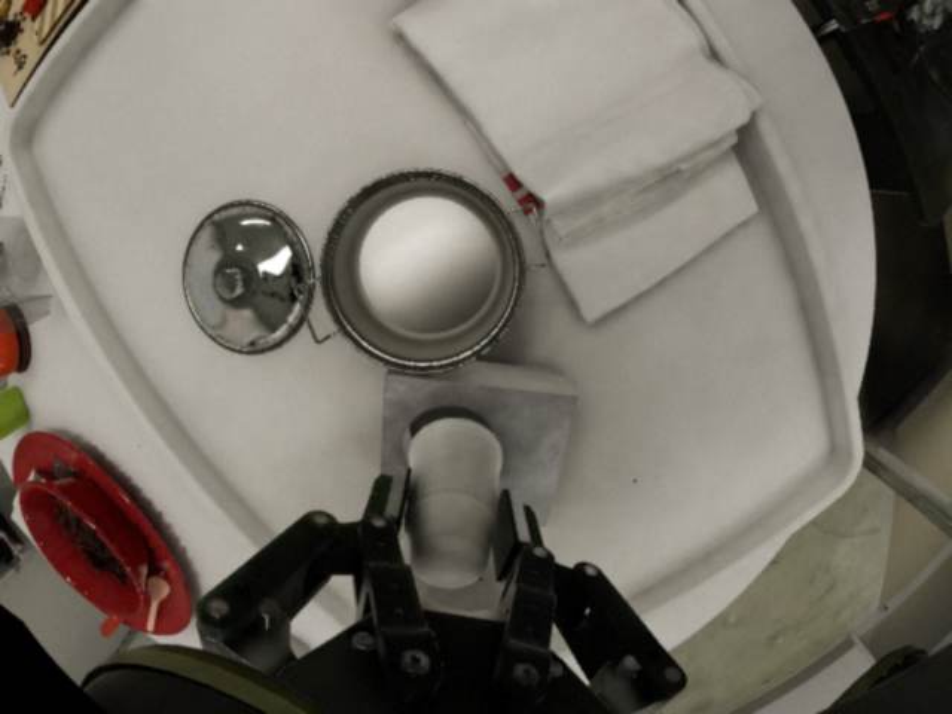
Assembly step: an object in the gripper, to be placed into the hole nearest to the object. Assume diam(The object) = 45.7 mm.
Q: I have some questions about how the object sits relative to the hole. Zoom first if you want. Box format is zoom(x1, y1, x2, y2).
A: zoom(260, 360, 570, 670)
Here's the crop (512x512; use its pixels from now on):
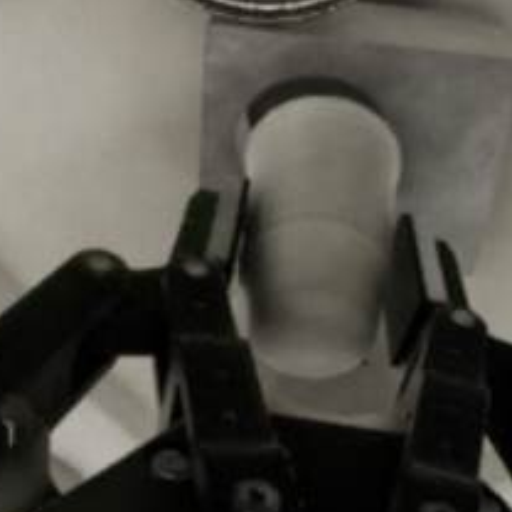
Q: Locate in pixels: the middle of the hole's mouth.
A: (313, 147)
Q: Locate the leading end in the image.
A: (322, 161)
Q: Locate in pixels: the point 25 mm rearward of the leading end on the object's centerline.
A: (320, 215)
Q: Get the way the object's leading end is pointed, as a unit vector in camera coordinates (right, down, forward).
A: [-0.01, -0.38, 0.92]
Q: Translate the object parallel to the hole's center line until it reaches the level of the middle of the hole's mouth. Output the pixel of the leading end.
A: (324, 134)
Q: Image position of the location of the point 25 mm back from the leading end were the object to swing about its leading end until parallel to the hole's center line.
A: (320, 208)
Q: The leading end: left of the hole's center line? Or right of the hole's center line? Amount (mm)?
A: 3.1 mm right
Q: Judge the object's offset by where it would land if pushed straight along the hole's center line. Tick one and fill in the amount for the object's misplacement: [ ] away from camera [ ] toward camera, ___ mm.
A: Toward camera, 4.6 mm
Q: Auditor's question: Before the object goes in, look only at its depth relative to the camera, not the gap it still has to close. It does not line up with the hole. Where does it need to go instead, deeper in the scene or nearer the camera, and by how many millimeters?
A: Deeper in the scene, 4.6 mm
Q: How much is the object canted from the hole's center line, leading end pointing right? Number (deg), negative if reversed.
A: 0
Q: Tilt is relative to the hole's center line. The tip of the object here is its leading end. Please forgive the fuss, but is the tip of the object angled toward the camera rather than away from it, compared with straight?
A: Yes
